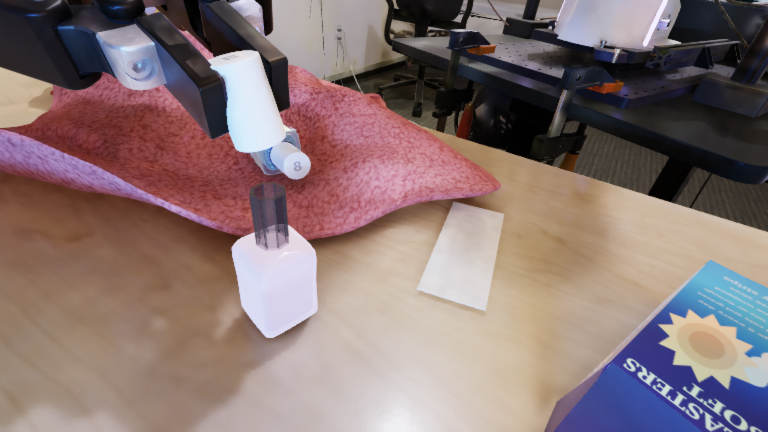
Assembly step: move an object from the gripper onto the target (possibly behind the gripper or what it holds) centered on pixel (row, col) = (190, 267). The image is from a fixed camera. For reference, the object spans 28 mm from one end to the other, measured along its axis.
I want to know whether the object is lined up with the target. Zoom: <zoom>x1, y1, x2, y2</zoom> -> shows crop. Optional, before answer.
<zoom>120, 10, 330, 220</zoom>
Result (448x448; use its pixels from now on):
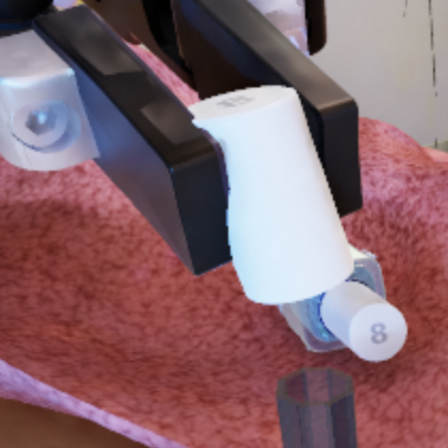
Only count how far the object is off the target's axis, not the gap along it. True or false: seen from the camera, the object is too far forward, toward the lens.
False
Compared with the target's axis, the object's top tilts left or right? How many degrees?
left, 13°
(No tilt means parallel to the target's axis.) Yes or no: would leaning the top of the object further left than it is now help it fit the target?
no
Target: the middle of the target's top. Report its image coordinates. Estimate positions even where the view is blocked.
[315, 385]
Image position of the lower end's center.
[300, 278]
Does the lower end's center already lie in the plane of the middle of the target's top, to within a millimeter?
no
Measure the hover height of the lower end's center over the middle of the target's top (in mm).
19 mm
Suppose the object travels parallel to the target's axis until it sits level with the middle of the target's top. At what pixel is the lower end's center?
[311, 378]
